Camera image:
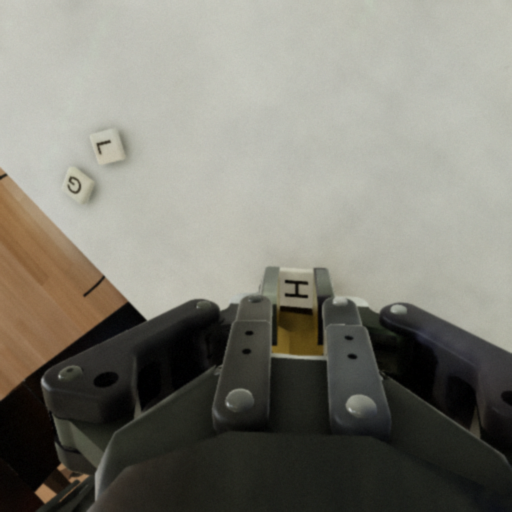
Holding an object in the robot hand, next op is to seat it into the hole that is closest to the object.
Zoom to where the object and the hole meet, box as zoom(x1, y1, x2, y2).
zoom(250, 250, 350, 350)
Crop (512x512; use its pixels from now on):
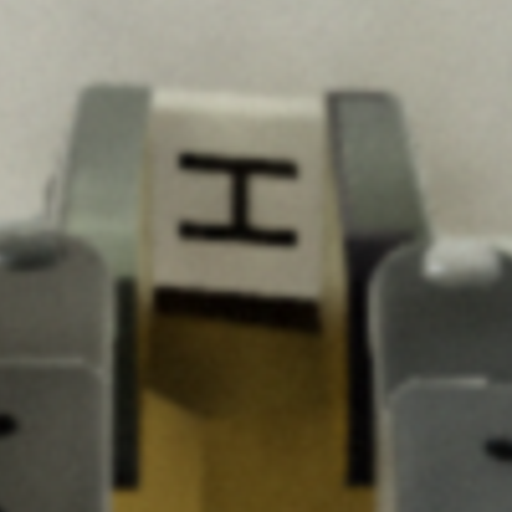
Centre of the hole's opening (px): (250, 304)
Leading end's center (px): (243, 285)
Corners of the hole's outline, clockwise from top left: (150, 273), (367, 302), (357, 338), (133, 307)
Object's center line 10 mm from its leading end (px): (244, 189)
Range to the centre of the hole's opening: 18.3 cm
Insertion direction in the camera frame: [0.01, 0.93, 0.36]
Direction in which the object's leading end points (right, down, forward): [0.03, 0.94, 0.34]
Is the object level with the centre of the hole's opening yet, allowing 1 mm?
Yes
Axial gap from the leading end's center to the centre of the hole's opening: 0.5 mm
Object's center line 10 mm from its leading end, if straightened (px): (246, 190)
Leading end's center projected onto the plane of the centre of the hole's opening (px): (243, 289)
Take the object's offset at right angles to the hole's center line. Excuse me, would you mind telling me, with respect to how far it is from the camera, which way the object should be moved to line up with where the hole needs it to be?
Nearer the camera
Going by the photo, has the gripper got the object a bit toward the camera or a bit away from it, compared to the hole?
A bit away from the camera, 3.0 mm.
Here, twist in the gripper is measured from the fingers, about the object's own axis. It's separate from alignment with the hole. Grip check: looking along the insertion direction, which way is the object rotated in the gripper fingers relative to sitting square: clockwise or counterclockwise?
Clockwise
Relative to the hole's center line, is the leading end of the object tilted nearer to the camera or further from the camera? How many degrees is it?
0.6 degrees nearer
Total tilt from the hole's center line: 1.4 degrees
